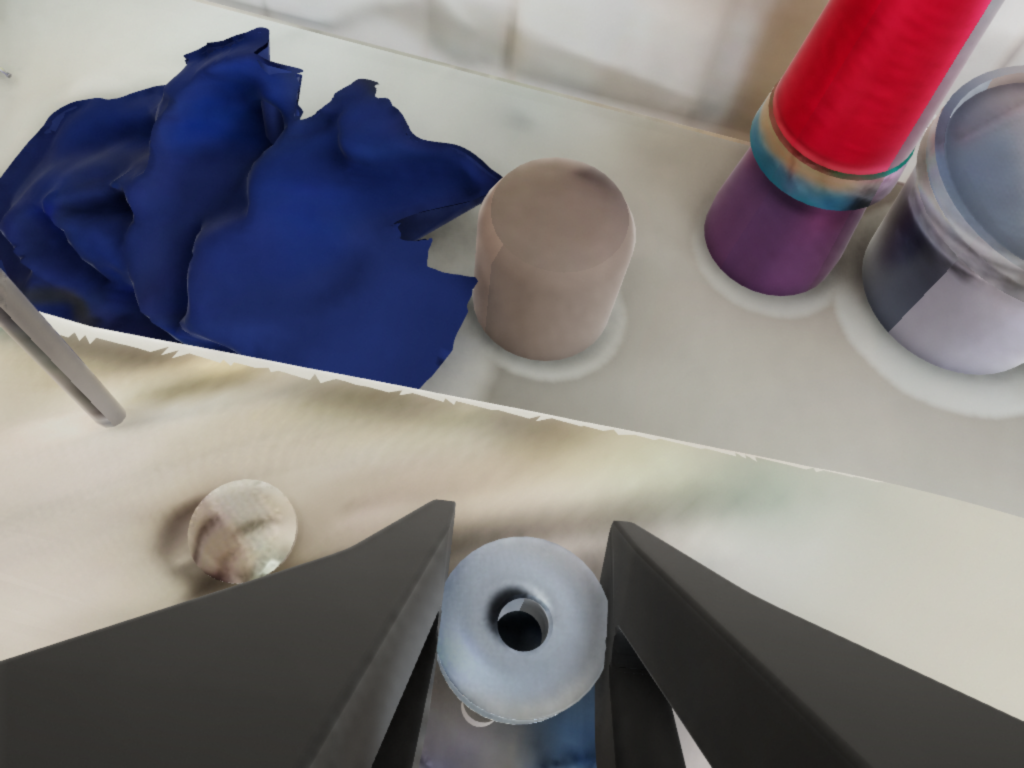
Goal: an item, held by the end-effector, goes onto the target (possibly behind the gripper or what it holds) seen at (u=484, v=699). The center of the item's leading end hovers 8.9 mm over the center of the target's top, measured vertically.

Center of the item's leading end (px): (517, 635)
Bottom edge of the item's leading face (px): (518, 724)
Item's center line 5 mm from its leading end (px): (521, 629)
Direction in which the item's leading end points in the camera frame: [-0.07, 0.42, 0.90]
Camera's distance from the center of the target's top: 12.0 cm
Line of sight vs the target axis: 5 degrees
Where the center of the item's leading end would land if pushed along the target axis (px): (512, 644)

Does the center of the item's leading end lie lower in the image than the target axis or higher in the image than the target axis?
Higher

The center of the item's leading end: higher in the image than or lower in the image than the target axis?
Higher

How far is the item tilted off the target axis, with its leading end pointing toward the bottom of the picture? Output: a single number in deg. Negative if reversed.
0
